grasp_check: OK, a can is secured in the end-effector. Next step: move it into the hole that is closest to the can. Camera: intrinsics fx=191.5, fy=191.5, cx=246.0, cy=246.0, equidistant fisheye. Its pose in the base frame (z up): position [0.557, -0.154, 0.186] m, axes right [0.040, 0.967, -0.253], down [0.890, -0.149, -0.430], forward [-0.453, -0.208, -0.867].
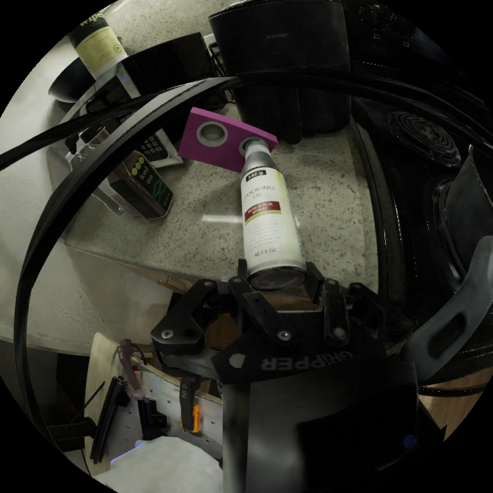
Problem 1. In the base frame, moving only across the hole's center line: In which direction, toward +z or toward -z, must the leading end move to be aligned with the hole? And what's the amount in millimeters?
-z, 1 mm
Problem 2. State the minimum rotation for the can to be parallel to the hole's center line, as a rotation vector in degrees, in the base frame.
[0, 4, -2]
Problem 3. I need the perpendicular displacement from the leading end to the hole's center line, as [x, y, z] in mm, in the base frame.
[0.0, -3.7, -1.4]
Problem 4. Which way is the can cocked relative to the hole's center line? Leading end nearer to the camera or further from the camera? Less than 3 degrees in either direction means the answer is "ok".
further
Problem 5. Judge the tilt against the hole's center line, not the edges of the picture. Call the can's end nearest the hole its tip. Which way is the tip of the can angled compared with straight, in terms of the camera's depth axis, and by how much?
Away from the camera, 3.8°
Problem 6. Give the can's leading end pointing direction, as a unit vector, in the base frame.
[-1.00, -0.03, -0.06]
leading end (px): (256, 147)
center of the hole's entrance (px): (253, 148)
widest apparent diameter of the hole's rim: 24 px
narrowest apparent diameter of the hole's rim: 19 px
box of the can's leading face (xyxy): [245, 138, 266, 156]
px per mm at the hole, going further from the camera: 0.5
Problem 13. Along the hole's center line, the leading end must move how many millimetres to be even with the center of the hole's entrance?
Hard to tell from this far: about 0 to 6 mm. A closer look would help.
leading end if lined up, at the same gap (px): (253, 149)
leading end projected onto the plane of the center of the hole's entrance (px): (256, 147)
